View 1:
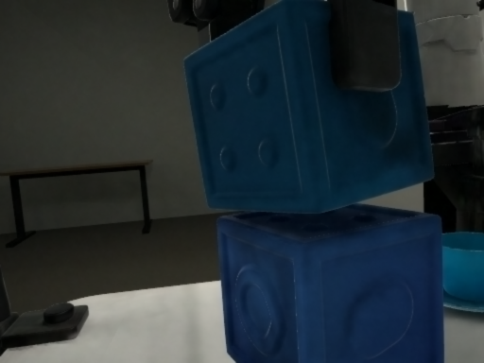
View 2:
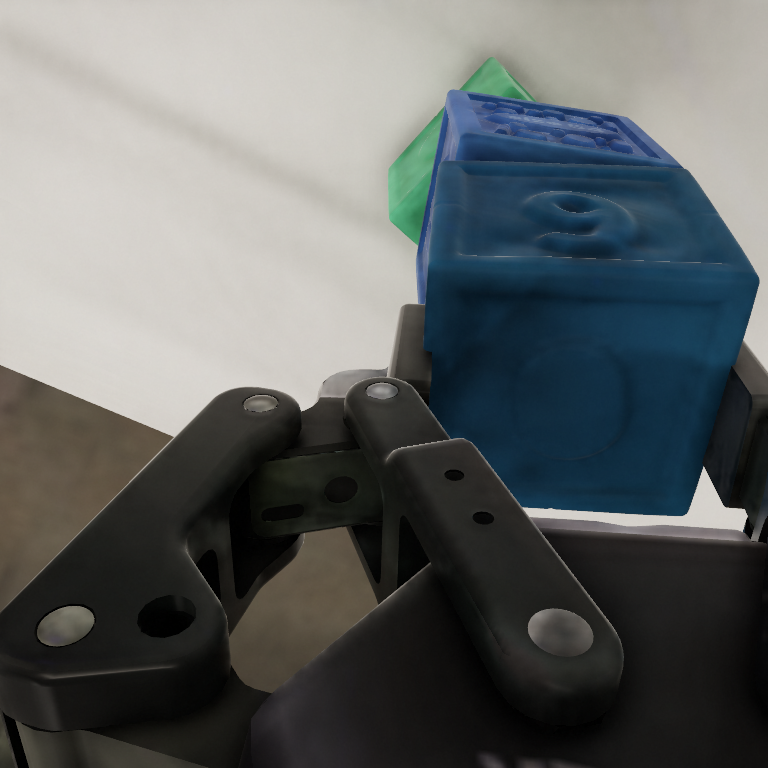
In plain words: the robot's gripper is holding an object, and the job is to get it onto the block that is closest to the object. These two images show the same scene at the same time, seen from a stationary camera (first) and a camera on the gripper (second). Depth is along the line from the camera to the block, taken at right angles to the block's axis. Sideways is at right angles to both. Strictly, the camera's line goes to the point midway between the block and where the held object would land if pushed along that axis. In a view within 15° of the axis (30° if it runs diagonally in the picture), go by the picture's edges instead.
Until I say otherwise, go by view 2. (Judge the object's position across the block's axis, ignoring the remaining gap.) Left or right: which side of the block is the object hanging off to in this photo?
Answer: left
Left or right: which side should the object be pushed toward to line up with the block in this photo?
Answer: right
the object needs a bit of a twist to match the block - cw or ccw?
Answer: cw
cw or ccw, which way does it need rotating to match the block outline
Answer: cw
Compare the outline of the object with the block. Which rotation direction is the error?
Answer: Counterclockwise
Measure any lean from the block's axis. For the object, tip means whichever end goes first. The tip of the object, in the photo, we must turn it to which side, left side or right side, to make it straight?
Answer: left
